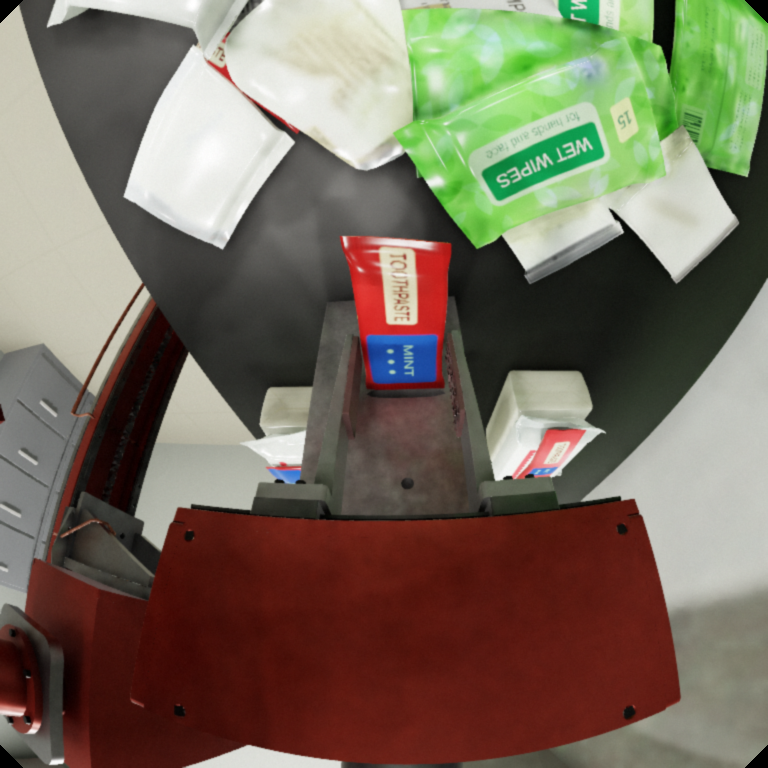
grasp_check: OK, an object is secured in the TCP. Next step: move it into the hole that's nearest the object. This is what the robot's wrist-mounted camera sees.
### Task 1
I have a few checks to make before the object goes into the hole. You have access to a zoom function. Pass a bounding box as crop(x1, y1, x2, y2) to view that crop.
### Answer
crop(270, 170, 540, 440)
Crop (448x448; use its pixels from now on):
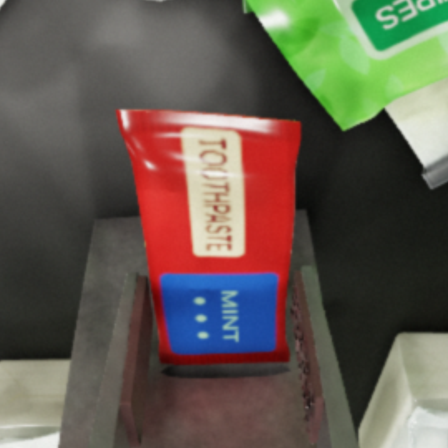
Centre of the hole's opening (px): (225, 370)
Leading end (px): (224, 363)
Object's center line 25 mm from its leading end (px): (221, 319)
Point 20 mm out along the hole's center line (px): (223, 337)
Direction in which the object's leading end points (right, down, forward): [0.09, 0.59, 0.80]
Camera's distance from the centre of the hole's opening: 22.3 cm
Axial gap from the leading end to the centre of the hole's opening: 2 mm
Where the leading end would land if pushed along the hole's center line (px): (225, 365)

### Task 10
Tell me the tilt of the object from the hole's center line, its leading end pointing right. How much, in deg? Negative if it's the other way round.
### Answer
1

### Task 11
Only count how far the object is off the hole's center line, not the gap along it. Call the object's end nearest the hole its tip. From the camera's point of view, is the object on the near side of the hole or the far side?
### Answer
The far side.
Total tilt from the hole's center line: 1 degree
